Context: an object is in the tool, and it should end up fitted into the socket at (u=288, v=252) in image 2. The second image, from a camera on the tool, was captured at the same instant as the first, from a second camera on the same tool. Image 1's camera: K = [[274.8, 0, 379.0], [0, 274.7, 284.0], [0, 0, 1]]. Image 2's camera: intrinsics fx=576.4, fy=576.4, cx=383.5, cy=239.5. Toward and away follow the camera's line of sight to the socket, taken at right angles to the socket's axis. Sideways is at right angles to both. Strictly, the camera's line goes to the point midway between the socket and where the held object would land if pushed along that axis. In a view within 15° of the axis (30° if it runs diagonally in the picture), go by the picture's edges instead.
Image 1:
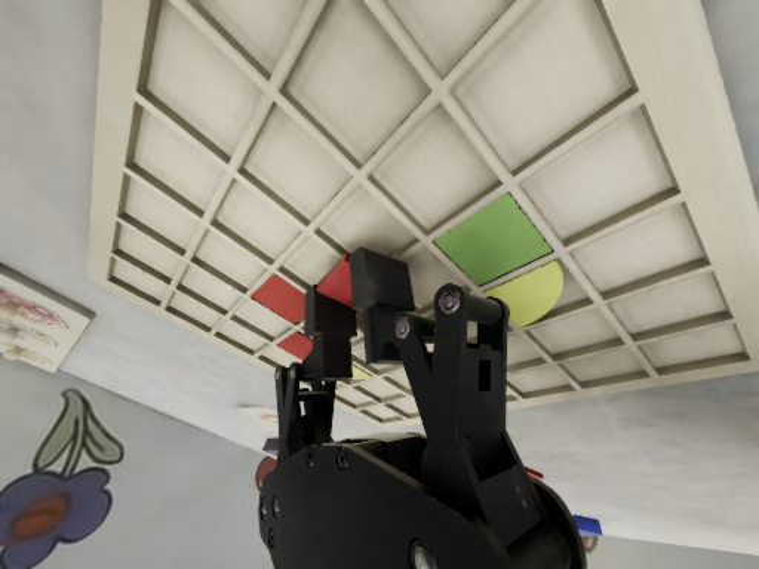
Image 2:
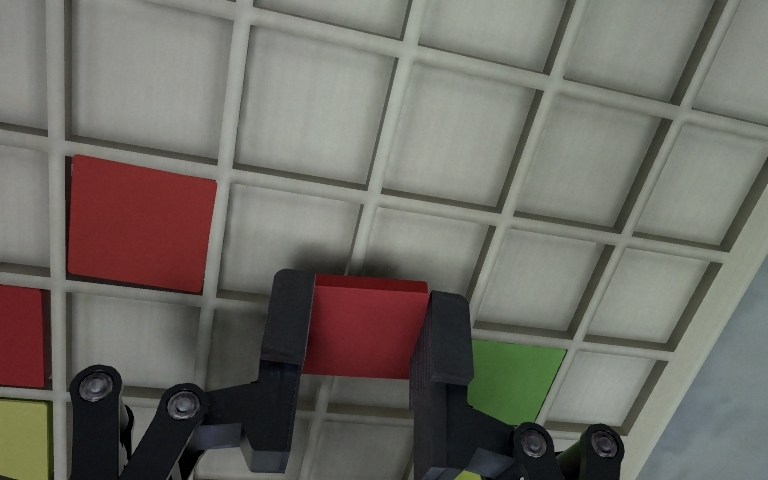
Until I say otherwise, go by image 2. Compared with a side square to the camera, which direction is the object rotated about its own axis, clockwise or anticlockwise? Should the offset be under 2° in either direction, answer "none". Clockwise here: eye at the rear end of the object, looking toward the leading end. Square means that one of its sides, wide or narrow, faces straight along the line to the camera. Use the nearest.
clockwise
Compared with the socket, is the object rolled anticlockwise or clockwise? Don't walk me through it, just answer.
anticlockwise
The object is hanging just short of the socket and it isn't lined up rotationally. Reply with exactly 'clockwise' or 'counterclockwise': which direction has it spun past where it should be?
counterclockwise
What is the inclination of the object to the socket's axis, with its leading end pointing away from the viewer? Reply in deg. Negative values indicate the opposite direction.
-9
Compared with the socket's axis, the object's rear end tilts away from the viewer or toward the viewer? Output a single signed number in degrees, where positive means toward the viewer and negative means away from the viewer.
-9
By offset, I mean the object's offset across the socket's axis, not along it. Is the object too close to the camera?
No.
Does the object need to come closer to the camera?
Yes.
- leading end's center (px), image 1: [360, 284]
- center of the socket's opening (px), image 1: [319, 274]
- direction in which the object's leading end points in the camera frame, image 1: [0.09, -0.82, 0.56]
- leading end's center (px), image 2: [358, 323]
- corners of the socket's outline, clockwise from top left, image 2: [229, 182], [364, 203], [339, 312], [215, 298]
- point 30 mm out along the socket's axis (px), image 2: [286, 340]
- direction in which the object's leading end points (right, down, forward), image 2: [-0.03, -0.60, 0.80]
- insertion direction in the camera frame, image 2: [-0.14, -0.46, 0.88]
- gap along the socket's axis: 7.0 mm
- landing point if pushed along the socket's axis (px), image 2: [355, 304]
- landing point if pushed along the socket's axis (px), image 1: [365, 271]
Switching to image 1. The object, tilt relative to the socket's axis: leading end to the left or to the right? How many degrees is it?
left, 8°
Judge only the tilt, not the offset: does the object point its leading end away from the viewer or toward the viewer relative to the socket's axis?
toward
